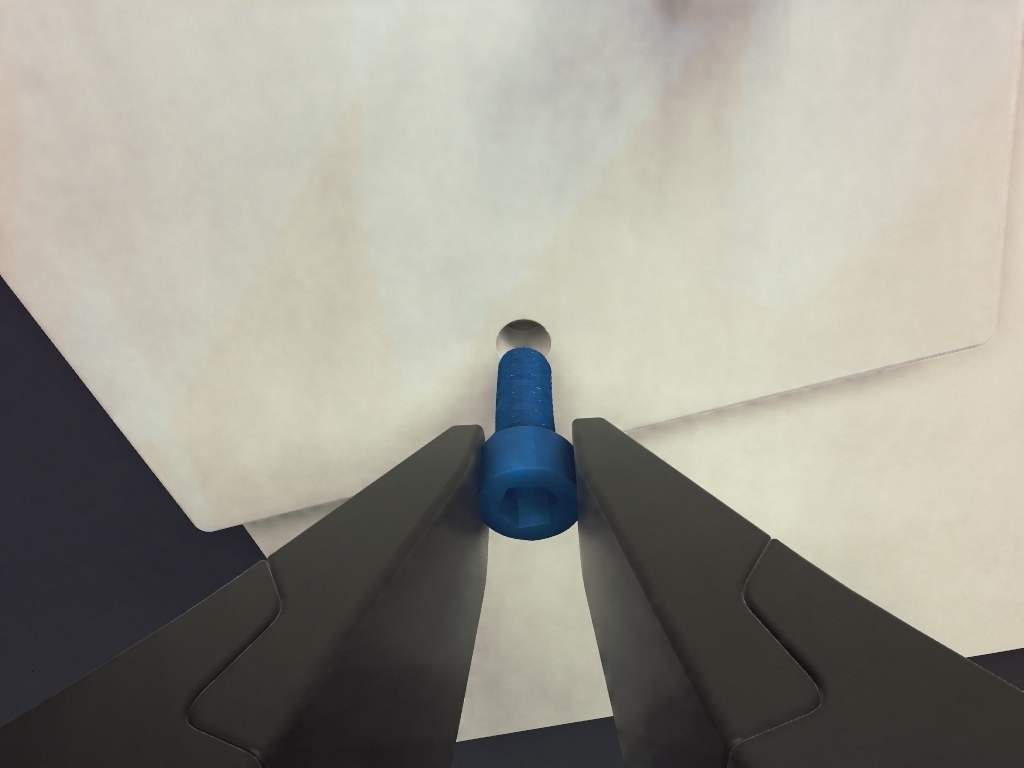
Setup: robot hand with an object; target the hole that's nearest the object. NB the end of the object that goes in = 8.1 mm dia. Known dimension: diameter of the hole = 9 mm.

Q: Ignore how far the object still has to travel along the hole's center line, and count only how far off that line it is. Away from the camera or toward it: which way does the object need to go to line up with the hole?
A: away
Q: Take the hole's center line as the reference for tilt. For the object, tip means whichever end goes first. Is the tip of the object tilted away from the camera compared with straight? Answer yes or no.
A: no
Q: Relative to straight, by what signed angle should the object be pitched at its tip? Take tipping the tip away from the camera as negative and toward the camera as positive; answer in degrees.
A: -5°
